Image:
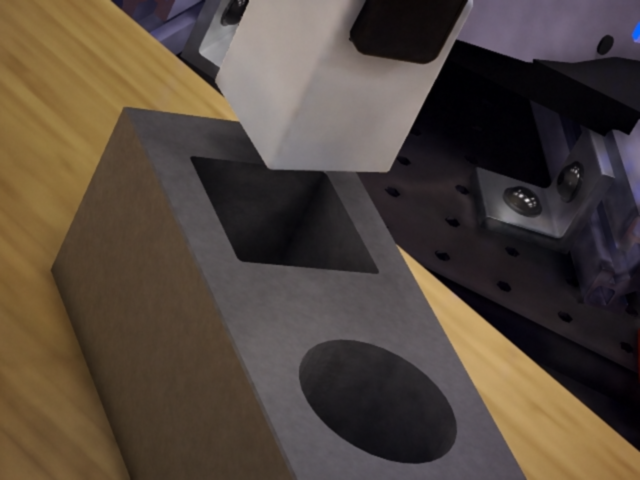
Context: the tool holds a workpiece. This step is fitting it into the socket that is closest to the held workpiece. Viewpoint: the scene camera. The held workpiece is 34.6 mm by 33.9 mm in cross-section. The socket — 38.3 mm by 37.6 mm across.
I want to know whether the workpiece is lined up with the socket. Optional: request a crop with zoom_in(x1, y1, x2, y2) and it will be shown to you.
zoom_in(90, 0, 480, 390)
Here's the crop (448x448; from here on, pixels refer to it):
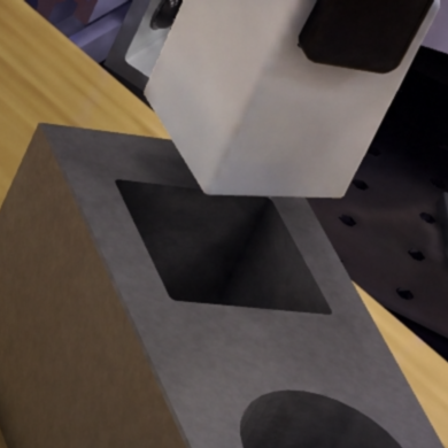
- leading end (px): [242, 145]
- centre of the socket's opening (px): [223, 246]
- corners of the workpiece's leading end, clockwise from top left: [140, 92], [277, 99], [344, 199], [204, 196]
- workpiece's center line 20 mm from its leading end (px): [277, 70]
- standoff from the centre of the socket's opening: 11.7 mm
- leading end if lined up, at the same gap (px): [245, 202]
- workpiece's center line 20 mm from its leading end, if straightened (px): [281, 70]
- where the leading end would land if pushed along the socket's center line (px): [220, 188]
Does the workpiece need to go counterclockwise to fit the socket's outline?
No
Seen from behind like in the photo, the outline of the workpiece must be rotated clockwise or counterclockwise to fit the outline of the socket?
clockwise
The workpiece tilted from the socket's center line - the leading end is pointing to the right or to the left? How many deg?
2° right
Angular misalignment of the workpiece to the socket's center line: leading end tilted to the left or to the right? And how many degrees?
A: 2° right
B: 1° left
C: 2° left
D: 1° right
A
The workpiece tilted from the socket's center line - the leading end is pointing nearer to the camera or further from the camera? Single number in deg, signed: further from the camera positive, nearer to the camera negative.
+2
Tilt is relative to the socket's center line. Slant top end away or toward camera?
away
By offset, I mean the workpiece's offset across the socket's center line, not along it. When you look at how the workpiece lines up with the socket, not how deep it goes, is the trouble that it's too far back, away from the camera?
Yes
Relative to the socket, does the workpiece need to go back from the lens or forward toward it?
Forward toward the lens, 20.1 mm.
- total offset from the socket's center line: 21.0 mm
